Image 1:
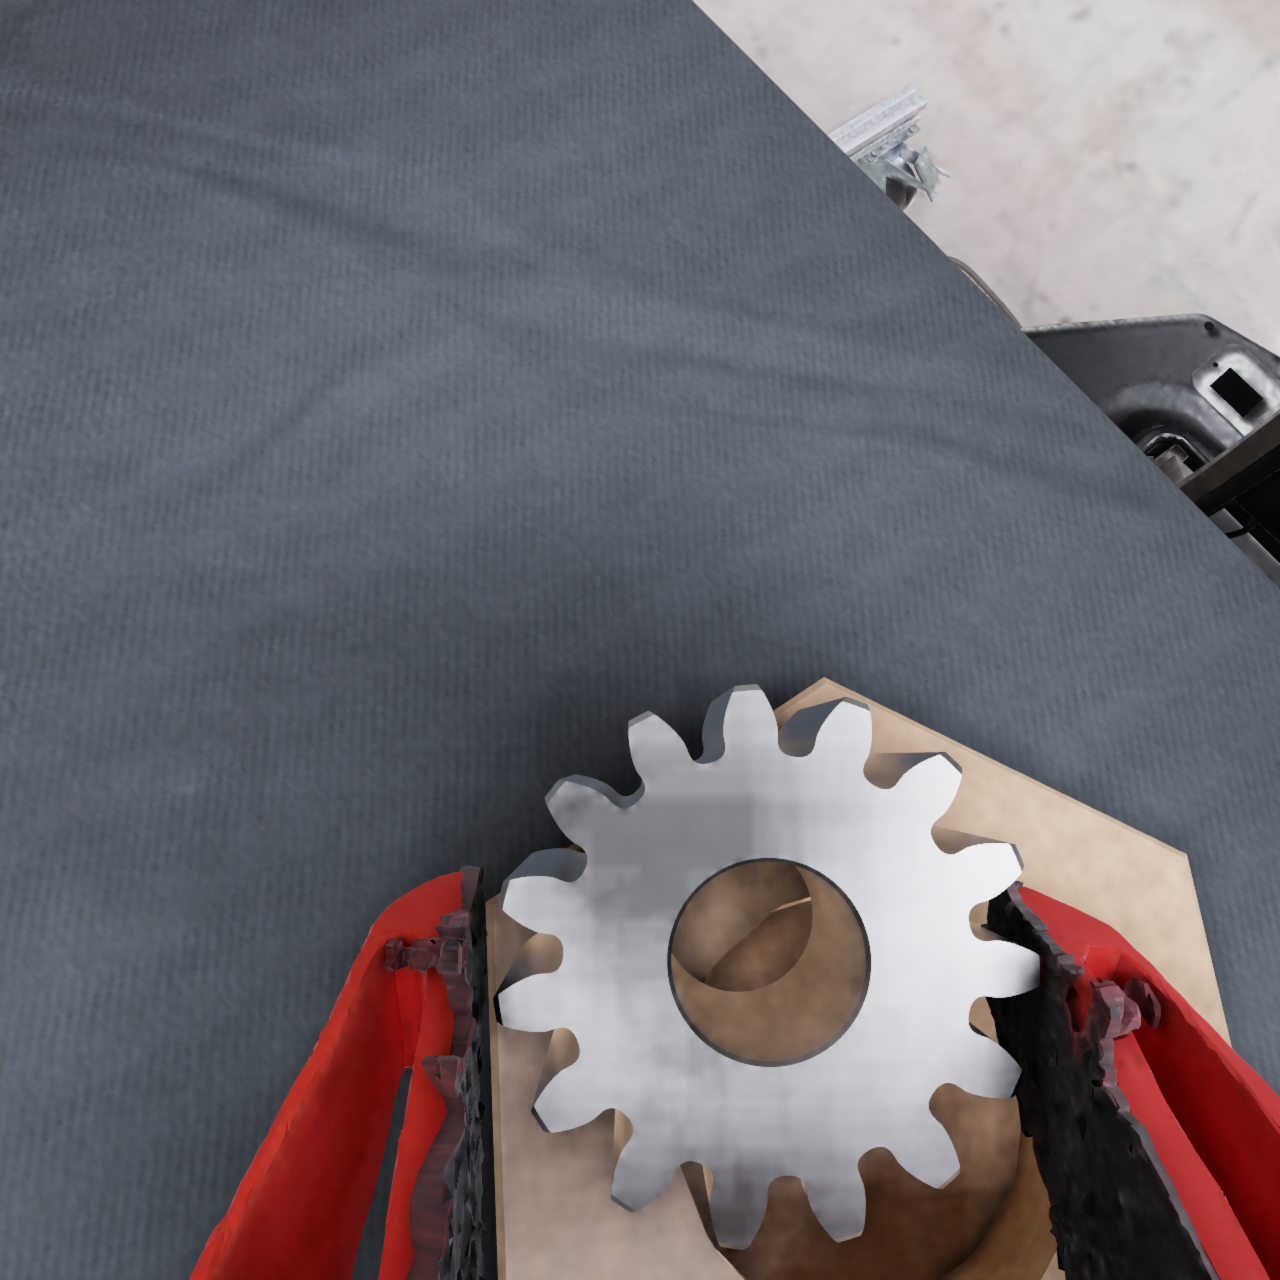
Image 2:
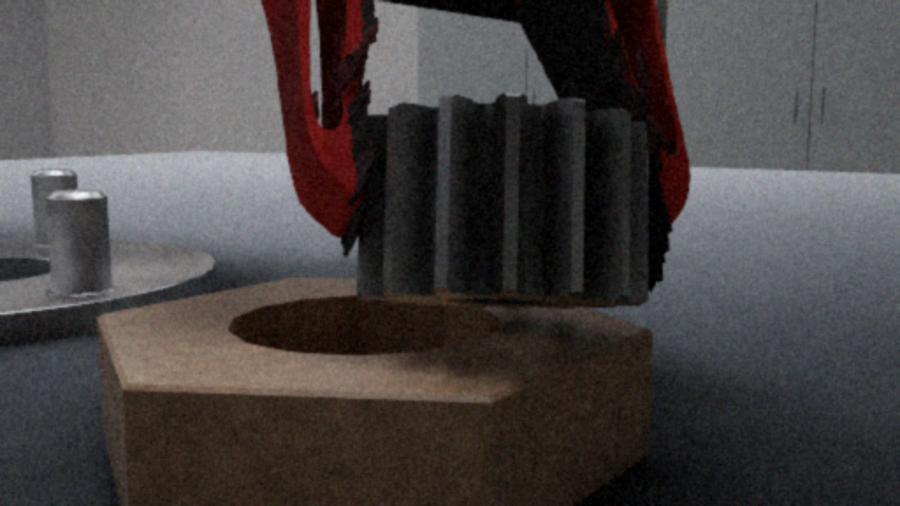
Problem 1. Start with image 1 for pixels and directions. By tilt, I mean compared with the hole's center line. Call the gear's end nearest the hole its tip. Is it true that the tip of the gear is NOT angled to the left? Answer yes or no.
yes
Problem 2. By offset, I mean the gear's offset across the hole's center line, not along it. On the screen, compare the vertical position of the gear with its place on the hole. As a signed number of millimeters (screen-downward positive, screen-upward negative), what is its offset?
-18 mm
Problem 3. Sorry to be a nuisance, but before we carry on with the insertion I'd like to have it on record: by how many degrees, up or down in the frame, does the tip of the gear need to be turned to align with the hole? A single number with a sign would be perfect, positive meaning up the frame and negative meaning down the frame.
-13°
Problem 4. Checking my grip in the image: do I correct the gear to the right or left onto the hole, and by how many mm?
Right, 16 mm
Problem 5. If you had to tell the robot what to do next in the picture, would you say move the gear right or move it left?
I'd say move it right.
